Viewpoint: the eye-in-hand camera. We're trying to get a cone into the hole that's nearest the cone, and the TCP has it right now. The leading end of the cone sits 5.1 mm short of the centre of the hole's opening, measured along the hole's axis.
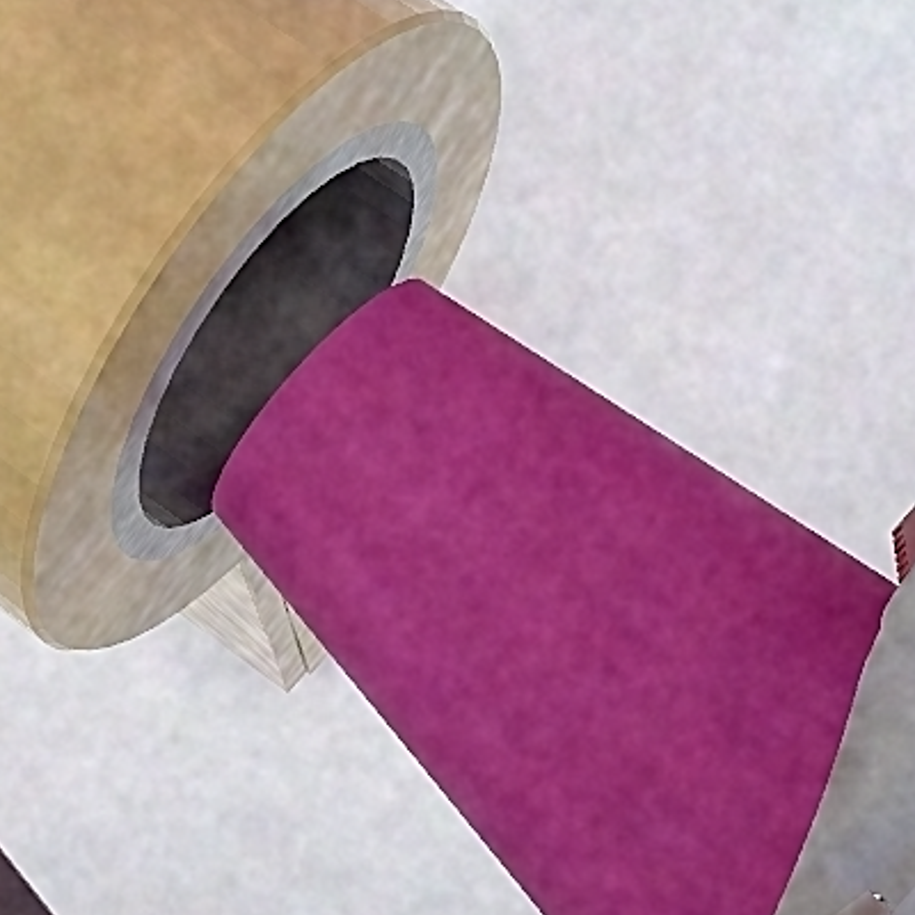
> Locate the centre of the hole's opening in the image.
x=280, y=346
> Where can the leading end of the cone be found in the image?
x=320, y=398
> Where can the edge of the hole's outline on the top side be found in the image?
x=405, y=165
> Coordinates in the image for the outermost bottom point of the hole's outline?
x=156, y=526
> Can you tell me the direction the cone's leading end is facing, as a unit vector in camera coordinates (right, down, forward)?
[-0.74, -0.65, 0.20]
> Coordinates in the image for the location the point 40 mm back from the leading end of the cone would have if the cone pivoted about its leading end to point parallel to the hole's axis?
x=807, y=734
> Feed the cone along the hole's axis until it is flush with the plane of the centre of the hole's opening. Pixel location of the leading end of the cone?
x=261, y=358
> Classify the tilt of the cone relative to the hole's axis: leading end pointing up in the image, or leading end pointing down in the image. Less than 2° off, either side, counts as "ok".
Up
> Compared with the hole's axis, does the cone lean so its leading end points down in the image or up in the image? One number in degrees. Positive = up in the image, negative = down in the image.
6
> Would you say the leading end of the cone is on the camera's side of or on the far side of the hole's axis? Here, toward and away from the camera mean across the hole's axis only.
Camera's side
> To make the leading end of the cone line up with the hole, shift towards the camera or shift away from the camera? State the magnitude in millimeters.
Away, 1.8 mm
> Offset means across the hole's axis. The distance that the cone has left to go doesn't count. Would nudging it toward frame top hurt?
No
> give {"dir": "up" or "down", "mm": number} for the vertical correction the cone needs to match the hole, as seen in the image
{"dir": "up", "mm": 1.5}
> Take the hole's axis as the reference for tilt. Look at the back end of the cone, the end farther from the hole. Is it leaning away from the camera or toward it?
Away
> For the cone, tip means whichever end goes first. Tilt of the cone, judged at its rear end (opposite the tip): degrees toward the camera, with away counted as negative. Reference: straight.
-4°
